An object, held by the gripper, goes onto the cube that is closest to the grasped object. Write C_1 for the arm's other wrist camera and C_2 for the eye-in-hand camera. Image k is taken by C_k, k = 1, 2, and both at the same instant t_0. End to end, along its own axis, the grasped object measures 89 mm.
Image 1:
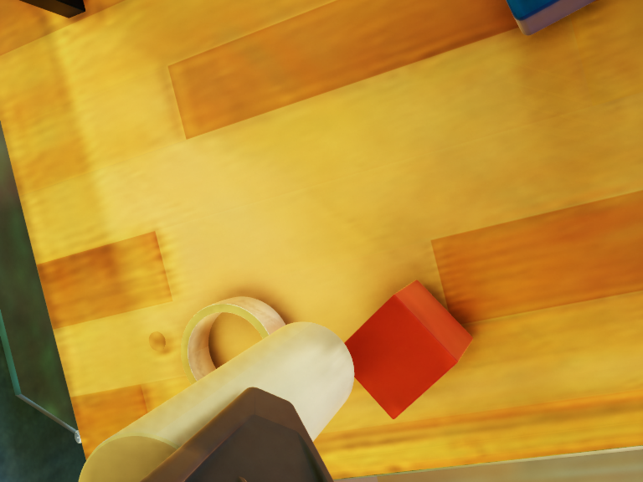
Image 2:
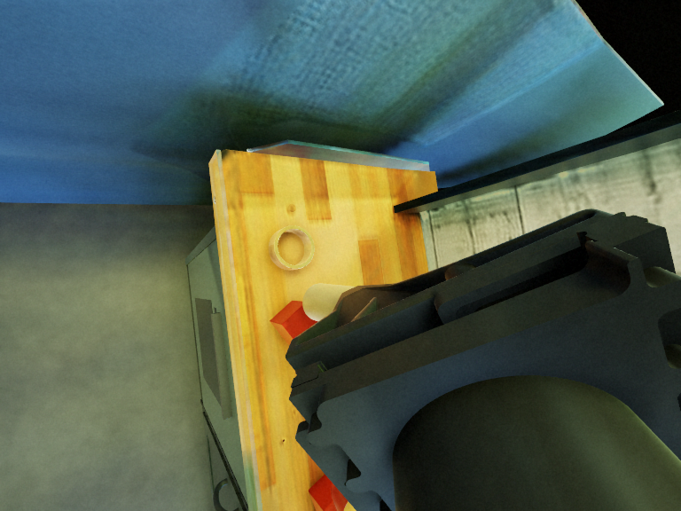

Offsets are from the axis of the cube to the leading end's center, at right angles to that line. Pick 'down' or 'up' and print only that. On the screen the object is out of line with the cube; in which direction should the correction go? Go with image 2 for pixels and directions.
down
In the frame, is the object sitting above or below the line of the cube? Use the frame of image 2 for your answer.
Above
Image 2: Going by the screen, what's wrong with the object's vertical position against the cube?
It's high
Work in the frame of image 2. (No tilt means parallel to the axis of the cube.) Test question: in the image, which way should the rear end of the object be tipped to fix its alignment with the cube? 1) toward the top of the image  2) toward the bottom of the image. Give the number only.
1
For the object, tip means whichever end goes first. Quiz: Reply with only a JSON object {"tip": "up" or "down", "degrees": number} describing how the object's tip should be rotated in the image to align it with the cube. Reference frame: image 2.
{"tip": "down", "degrees": 4}
